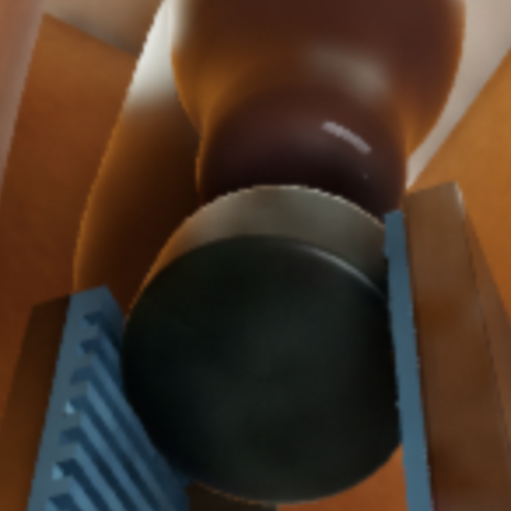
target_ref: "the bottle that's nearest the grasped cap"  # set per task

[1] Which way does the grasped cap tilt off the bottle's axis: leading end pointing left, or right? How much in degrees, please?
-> 6° right
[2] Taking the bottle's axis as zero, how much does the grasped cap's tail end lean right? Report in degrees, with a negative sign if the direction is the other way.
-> -6
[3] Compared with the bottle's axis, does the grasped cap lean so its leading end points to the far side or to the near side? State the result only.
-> far side
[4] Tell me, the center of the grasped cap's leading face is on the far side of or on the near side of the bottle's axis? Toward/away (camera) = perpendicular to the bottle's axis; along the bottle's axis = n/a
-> far side
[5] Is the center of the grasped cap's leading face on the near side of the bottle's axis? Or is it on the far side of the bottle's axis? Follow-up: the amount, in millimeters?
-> 3.2 mm to the far side
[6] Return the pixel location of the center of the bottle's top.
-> [299, 211]
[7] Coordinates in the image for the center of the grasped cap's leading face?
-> [287, 313]
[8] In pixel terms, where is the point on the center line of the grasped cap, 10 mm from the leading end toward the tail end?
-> [274, 356]
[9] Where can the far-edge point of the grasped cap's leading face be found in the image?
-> [275, 432]
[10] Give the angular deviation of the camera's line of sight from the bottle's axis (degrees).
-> 30
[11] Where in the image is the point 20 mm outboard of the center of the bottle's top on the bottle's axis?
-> [291, 300]
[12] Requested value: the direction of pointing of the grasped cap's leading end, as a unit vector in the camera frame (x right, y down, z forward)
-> [0.11, -0.36, 0.93]
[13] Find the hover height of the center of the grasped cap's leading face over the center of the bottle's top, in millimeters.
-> 17.8
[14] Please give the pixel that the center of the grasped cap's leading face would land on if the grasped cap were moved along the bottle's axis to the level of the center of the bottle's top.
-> [295, 233]
